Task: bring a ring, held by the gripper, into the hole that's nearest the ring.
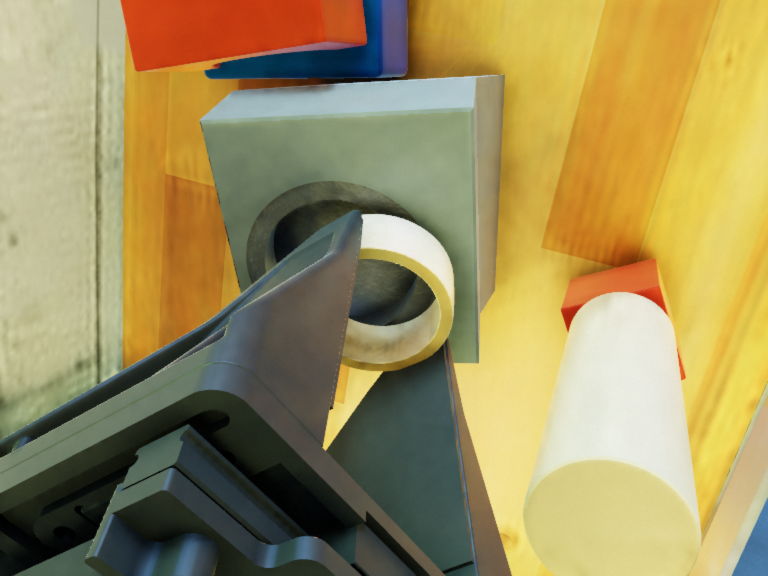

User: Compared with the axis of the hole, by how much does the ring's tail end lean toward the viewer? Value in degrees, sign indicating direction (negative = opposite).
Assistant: -4

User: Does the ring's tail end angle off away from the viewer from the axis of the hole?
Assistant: Yes

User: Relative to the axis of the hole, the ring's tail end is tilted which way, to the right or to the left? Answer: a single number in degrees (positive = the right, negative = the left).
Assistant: 4

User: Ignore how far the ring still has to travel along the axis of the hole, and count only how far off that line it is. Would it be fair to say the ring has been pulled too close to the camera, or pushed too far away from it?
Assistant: pulled

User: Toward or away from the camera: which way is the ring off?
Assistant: Toward the camera

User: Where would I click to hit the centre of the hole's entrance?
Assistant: [339, 270]

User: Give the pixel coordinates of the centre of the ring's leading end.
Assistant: [378, 278]

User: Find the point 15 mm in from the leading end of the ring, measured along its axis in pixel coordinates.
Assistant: [372, 314]

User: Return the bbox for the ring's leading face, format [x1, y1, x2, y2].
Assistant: [304, 213, 453, 334]

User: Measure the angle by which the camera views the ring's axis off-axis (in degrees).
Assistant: 37 deg

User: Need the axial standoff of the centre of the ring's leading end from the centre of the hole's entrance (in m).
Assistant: 0.0030 m

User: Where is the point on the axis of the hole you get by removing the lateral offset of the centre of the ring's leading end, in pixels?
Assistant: [337, 276]

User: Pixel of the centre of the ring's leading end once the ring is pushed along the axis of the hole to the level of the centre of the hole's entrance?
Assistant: [379, 272]
